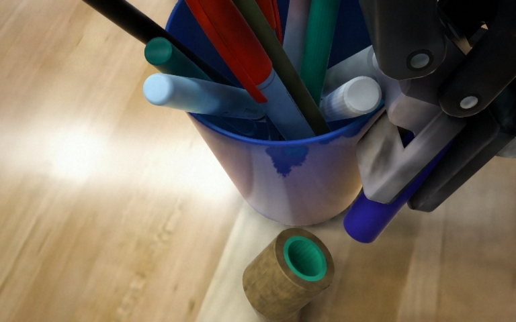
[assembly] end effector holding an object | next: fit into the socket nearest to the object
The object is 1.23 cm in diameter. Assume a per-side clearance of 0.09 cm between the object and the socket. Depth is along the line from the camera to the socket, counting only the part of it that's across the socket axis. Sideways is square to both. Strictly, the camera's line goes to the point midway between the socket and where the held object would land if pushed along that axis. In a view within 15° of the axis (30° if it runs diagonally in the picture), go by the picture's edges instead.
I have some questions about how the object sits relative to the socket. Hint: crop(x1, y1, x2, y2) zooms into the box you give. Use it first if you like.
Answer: crop(260, 182, 400, 322)
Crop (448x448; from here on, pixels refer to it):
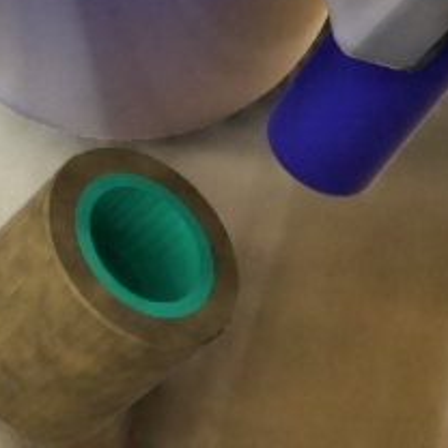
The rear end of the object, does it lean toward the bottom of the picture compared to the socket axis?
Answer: no
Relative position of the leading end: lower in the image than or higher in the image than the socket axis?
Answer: lower
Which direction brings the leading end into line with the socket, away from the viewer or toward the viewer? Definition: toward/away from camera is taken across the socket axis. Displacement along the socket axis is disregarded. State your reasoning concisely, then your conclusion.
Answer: Leading end at [318, 150], socket at [145, 243]
Gap along the axis ≈ 24.2 mm
Pushed straight in, it lands at [186, 263]
Its miss has a component of 17.7 px away from the viewer
Scale that way ≈ 6.36 px/mm
Offset = 17.7 / 6.36 = 2.8 mm
=> toward
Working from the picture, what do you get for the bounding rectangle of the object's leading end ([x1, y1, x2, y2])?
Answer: [263, 103, 372, 200]
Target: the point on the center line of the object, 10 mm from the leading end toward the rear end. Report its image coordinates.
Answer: [367, 87]
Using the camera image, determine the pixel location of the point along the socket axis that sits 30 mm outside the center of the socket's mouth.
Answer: [308, 97]
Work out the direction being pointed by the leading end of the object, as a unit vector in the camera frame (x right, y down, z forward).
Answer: [-0.37, 0.70, 0.62]
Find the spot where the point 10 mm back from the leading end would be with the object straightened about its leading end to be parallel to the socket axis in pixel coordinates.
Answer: [379, 98]
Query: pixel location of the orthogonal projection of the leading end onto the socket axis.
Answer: [274, 128]
